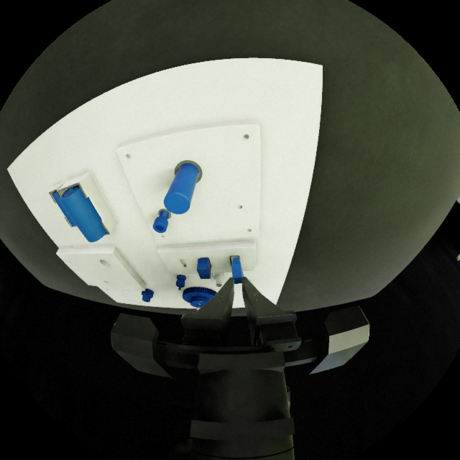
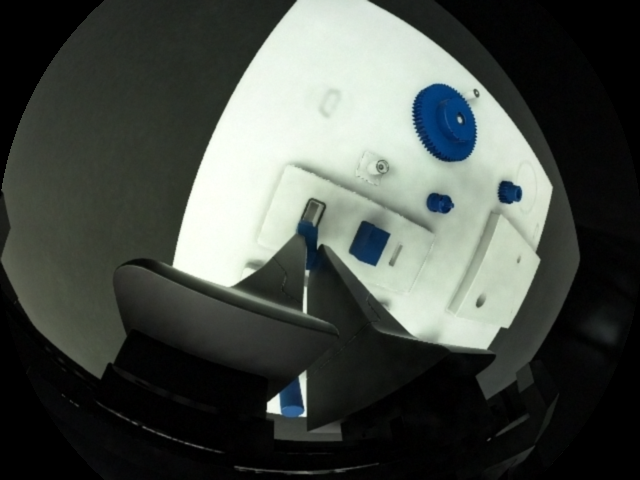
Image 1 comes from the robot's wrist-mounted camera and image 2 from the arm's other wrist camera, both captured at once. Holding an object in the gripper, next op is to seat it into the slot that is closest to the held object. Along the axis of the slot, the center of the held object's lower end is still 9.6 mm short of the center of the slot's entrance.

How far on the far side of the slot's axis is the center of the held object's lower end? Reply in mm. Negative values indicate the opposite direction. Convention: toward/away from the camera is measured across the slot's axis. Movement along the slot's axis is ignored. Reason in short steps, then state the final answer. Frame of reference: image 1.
Image 1: leading end at (237, 263), slot at (235, 261)
Image 2: leading end at (301, 236), slot at (310, 218)
Let g be the gap along the axis, d the offset away from image 1's camera, and s the offset to the right in image 1
s ≈ 2.5 mm
In image 1 it looks 2.3 mm out along the axis: 0.82 g + 0.57 d = 2.3
In image 2 it looks 10.0 mm across the axis (down is positive): -0.93 d + 0.35 s = 10.0
Solving: g = 9.6 mm, d = -9.8 mm
Final answer: -9.8
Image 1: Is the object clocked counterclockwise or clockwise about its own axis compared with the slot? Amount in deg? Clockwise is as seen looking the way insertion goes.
7° counterclockwise
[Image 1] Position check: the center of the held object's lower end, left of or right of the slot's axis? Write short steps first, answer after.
Leading end at (237, 263), slot at (235, 261)
Gap along the axis ≈ 9.6 mm
Pushed straight in, it lands at (237, 256)
Its miss has a component of 2.2 px right
Scale that way ≈ 0.85 px/mm
Offset = 2.2 / 0.85 = 2.6 mm
Final answer: right
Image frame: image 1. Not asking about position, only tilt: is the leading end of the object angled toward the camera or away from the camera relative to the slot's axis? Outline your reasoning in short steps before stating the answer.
Leading end at (237, 263)
20 mm back along its center line: (237, 276)
If it were straight, that would be at (238, 278)
The difference has a component of 1.9 px toward the camera
At about 0.47 px/mm, that's 1.9 / 0.47 = 4.0 mm
Its rear end leans asin(4.0 / 20) = 12° that way, so its leading end points away from the camera
Final answer: away
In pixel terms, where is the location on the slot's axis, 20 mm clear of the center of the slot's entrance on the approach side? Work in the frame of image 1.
(235, 275)
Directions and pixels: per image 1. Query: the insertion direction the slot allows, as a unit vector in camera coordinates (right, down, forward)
[-0.01, -0.71, 0.71]
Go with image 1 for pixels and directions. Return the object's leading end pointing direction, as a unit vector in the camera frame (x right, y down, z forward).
[0.00, -0.54, 0.84]
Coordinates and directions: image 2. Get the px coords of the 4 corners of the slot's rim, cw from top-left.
(311, 200), (323, 205), (310, 236), (298, 231)
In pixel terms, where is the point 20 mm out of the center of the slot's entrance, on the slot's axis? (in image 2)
(317, 224)
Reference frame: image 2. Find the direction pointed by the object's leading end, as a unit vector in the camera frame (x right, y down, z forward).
[-0.10, -0.42, 0.90]
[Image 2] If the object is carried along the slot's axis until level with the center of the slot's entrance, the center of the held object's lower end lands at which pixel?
(300, 232)
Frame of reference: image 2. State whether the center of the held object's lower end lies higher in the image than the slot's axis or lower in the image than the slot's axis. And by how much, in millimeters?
7.7 mm lower
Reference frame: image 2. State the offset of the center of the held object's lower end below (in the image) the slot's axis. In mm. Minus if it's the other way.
7.7
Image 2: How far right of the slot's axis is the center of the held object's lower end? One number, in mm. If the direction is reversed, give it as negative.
-6.4
